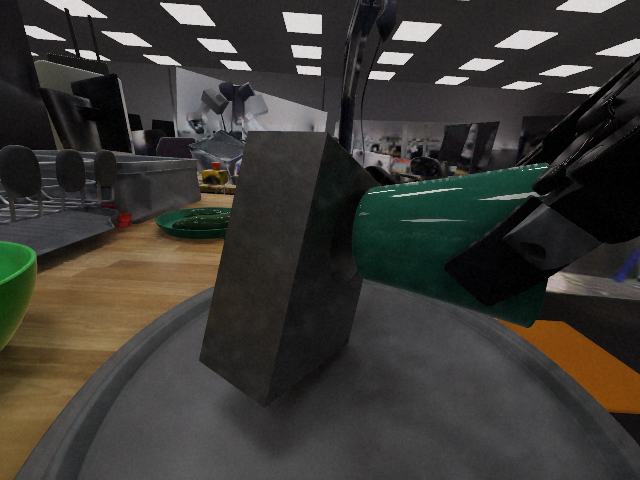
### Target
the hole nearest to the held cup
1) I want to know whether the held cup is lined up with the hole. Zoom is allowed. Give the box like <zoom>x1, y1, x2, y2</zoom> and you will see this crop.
<zoom>260, 100, 520, 360</zoom>
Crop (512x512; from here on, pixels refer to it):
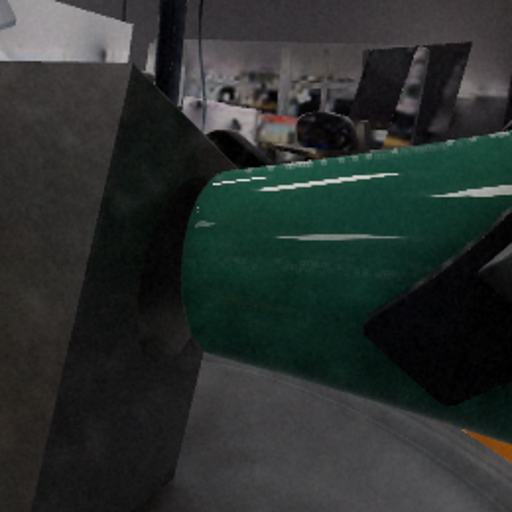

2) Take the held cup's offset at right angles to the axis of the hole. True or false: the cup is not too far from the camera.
True

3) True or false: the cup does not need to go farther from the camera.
False

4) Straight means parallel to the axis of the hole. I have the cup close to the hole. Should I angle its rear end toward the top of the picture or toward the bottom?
Bottom

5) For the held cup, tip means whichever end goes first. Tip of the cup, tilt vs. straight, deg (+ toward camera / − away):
-4°

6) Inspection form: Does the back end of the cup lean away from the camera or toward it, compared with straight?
The back end leans 4° toward the camera.

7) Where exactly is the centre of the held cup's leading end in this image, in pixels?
(214, 261)

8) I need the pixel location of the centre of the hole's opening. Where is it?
(184, 272)

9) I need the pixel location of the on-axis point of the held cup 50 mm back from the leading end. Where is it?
(387, 277)

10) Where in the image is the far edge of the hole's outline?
(213, 278)

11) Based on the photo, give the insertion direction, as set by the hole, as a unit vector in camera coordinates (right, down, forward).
[-0.85, -0.22, 0.48]

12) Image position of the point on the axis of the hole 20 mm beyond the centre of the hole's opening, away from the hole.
(240, 286)

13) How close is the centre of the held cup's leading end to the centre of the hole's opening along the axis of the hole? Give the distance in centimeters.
1.10 cm

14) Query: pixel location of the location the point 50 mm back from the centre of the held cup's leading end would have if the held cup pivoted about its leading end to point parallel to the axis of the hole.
(384, 297)

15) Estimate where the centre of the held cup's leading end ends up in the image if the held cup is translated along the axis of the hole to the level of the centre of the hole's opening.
(183, 254)
